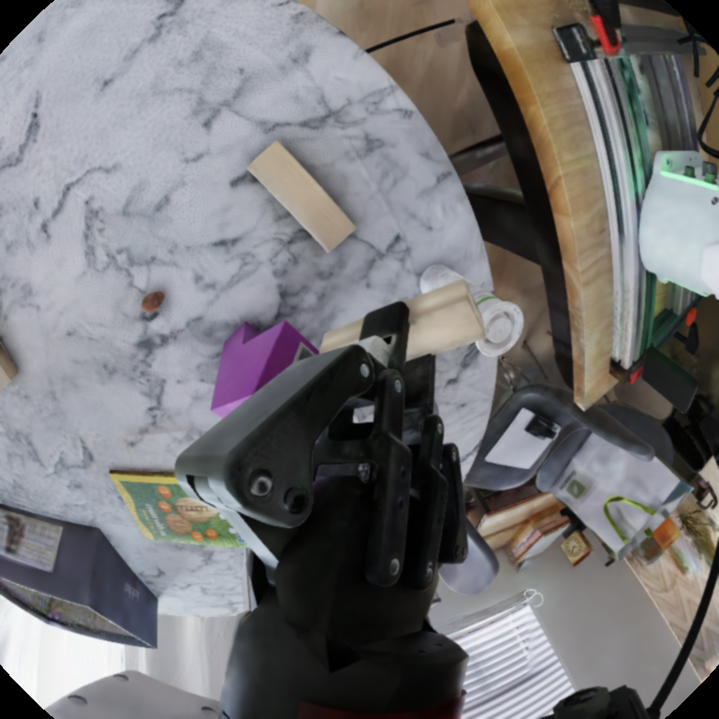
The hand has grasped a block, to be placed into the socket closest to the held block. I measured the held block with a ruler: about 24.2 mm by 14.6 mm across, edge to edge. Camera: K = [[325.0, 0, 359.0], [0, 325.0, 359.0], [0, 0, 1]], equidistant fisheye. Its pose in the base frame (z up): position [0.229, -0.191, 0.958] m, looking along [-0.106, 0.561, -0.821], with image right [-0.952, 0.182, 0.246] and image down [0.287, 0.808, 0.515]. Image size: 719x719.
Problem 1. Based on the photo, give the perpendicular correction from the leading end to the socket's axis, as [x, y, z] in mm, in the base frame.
[0.7, 3.2, 3.6]
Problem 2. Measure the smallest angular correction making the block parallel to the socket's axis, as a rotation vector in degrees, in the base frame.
[1, 3, 3]
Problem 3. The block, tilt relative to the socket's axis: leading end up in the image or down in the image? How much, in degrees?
up, 1°
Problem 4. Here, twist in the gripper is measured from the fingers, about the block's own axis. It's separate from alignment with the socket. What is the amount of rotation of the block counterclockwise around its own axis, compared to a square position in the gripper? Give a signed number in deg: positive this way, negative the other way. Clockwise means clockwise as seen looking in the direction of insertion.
-1
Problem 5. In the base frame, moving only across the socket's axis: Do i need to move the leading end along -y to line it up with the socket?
no
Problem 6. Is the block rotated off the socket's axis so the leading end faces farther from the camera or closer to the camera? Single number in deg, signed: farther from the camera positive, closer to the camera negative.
-4
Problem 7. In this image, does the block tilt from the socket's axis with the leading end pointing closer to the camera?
yes
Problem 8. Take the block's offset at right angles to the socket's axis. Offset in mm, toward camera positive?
-2 mm
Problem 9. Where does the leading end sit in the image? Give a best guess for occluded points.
(335, 357)
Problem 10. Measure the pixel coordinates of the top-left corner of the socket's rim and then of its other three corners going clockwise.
(303, 346), (336, 375), (329, 402), (293, 373)
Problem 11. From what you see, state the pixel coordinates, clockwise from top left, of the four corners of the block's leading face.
(323, 333), (350, 360), (347, 381), (318, 354)
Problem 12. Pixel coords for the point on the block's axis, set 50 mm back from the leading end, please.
(423, 326)
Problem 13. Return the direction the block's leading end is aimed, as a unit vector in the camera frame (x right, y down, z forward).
[-0.83, 0.28, 0.49]
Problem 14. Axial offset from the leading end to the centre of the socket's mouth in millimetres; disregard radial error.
15 mm
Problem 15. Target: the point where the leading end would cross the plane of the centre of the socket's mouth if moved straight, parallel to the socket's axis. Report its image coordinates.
(314, 365)
